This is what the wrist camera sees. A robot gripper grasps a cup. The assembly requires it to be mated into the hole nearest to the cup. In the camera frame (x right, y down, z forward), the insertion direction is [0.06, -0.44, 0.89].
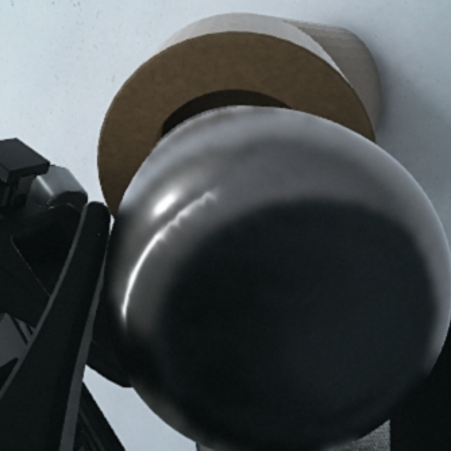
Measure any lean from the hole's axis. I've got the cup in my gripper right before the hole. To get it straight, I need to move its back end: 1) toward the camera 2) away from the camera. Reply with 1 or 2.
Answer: 2

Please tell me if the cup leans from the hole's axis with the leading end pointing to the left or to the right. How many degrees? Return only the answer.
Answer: 9 degrees left

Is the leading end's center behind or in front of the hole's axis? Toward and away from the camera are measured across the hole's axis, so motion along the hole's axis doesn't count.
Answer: in front

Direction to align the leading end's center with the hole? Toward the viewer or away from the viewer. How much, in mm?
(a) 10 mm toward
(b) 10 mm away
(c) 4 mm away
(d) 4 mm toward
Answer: b

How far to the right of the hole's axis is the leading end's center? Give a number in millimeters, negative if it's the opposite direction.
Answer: 2

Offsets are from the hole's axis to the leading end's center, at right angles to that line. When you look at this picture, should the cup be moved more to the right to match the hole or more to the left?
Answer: left
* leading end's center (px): [239, 214]
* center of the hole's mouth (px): [234, 176]
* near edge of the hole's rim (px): [239, 89]
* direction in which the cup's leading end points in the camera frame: [-0.10, -0.24, 0.97]
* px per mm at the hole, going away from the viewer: 2.1
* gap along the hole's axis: 51 mm
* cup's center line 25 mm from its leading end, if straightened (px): [237, 259]
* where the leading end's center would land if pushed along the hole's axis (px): [241, 155]
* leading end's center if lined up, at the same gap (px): [230, 240]
